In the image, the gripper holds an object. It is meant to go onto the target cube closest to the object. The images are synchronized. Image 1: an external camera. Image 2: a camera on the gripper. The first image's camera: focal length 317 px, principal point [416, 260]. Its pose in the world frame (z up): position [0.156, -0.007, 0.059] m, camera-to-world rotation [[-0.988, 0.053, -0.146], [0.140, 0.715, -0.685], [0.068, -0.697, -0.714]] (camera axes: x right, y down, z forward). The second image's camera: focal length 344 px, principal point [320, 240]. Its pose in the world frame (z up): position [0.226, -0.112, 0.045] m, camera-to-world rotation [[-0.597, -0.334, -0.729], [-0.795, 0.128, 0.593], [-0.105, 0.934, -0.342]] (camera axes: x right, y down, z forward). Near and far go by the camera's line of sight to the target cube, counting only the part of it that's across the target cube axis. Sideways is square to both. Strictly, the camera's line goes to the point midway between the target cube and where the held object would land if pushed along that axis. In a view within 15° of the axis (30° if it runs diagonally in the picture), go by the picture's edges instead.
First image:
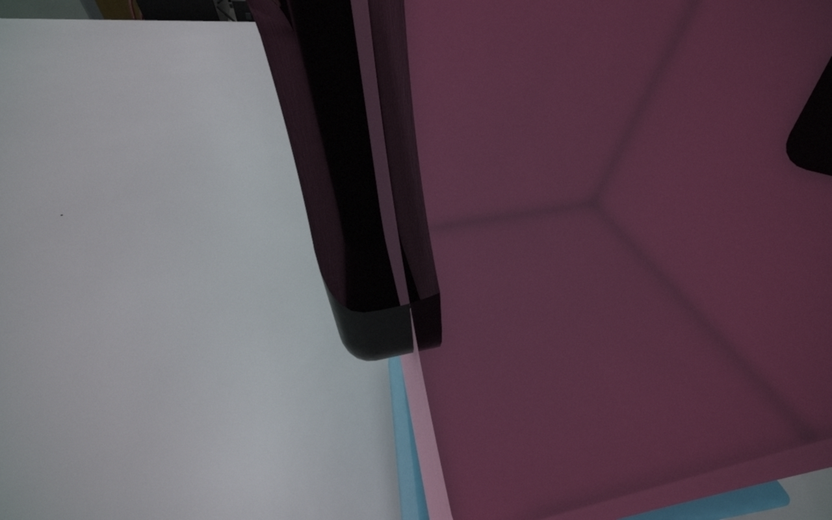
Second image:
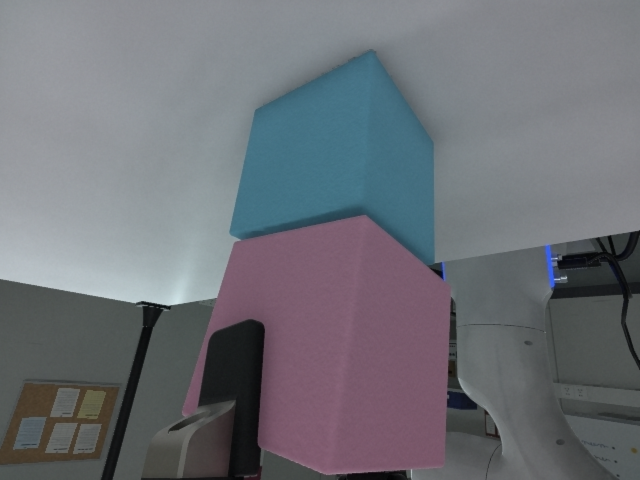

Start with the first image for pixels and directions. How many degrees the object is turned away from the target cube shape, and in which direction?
4° counterclockwise

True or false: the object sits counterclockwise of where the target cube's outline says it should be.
True.

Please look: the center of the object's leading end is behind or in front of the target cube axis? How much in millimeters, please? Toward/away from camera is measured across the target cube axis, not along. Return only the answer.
2.9 mm behind

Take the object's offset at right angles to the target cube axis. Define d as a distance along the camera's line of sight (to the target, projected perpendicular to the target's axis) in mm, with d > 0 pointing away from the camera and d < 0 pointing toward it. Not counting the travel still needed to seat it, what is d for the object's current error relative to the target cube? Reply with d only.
2.9

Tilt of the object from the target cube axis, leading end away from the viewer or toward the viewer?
away

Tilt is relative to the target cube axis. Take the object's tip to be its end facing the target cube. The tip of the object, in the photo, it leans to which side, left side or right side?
right

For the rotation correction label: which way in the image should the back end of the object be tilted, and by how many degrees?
Right, 2°

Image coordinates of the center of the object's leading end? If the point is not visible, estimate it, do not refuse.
[542, 313]

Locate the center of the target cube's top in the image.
[544, 348]

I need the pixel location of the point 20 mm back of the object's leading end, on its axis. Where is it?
[577, 245]

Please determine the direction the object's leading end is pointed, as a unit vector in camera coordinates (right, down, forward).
[0.02, 0.67, 0.75]

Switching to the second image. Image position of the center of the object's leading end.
[342, 262]

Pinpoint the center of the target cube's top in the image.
[334, 250]

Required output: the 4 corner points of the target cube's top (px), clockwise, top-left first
[226, 234], [361, 205], [436, 265], [319, 275]

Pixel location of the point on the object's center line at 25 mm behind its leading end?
[331, 328]

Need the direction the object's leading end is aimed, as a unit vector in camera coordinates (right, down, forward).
[0.18, -0.90, 0.39]

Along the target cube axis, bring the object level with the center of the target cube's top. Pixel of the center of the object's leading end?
[344, 248]

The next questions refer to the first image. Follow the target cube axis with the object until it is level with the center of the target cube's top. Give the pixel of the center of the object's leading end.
[533, 328]
